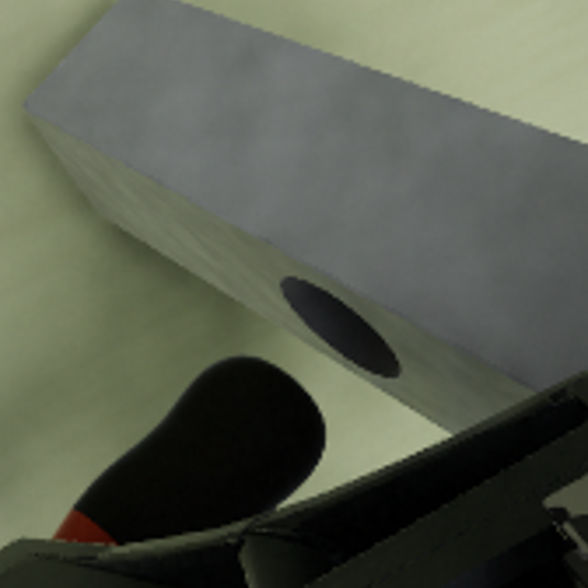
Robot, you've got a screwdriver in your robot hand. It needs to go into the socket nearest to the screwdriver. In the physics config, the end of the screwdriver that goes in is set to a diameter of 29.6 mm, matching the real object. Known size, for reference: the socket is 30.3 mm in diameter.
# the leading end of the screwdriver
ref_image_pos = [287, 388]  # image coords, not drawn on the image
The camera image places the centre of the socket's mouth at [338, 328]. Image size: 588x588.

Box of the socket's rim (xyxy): [280, 276, 400, 378]
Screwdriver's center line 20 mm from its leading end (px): [221, 458]
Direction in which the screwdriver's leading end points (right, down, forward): [0.69, -0.69, 0.23]
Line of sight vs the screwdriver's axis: 68.6 degrees
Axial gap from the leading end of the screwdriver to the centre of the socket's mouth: 16 mm
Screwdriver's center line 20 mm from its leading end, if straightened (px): [221, 463]
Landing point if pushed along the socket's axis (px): [339, 329]
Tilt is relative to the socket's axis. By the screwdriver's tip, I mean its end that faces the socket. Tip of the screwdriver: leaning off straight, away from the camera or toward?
Away
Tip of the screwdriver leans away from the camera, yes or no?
Yes
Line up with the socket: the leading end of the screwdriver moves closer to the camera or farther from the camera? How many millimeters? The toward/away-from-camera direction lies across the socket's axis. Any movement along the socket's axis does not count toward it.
Hard to tell from this view: somewhere between 4 mm closer and 7 mm farther. I'd look again from closer, or from another side.
